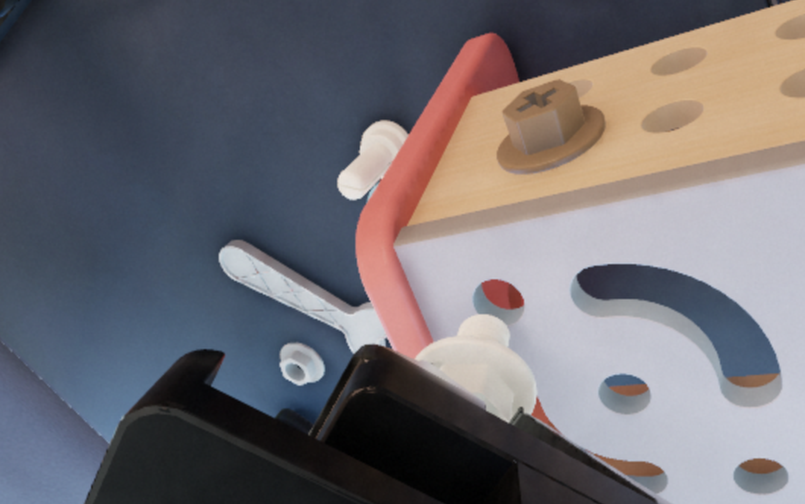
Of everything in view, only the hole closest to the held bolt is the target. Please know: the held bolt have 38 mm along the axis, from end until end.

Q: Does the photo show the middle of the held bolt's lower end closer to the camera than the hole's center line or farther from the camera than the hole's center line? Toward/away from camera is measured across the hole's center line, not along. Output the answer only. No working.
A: farther

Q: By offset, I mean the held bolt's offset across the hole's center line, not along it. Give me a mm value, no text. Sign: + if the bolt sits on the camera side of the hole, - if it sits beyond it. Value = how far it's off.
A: -2.8

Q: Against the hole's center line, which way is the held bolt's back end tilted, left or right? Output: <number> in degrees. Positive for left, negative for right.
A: -7.9

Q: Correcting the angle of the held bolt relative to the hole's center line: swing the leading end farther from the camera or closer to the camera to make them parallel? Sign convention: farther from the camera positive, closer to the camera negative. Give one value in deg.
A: -2.8

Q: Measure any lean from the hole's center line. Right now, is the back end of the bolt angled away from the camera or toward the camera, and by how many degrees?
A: Toward the camera, 2.8 degrees

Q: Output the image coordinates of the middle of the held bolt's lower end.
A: (486, 330)

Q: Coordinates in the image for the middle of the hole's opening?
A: (498, 303)

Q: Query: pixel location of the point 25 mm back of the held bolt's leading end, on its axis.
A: (473, 388)

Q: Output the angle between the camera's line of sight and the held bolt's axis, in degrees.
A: 36.2 deg

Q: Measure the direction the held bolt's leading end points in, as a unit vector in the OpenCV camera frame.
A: [0.16, -0.67, 0.72]

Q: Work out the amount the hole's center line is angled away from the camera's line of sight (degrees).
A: 35.8 deg

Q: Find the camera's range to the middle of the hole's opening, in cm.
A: 19.7 cm

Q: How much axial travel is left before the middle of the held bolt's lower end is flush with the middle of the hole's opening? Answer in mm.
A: 10.3 mm

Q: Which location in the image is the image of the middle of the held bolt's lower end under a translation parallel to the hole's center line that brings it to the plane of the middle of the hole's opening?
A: (496, 311)
